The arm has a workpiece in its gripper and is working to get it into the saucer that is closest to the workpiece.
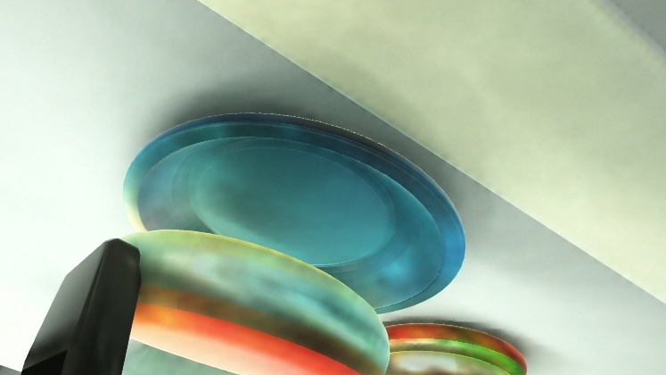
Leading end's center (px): (245, 286)
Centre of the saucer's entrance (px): (281, 247)
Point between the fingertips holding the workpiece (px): (240, 301)
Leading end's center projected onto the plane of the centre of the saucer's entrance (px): (260, 228)
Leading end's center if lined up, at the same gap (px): (269, 304)
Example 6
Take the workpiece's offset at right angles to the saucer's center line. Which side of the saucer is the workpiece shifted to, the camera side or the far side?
The camera side, 7.9 mm.
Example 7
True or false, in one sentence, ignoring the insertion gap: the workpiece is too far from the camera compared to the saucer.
False, it is not too far from the camera.
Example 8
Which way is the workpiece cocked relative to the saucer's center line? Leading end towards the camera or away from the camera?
Towards
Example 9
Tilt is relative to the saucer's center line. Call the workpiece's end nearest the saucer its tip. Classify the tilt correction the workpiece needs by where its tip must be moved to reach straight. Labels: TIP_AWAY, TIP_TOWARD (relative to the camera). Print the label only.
TIP_AWAY
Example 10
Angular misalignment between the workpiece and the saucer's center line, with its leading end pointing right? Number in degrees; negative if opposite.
+1.5
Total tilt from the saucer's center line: 8.3 degrees
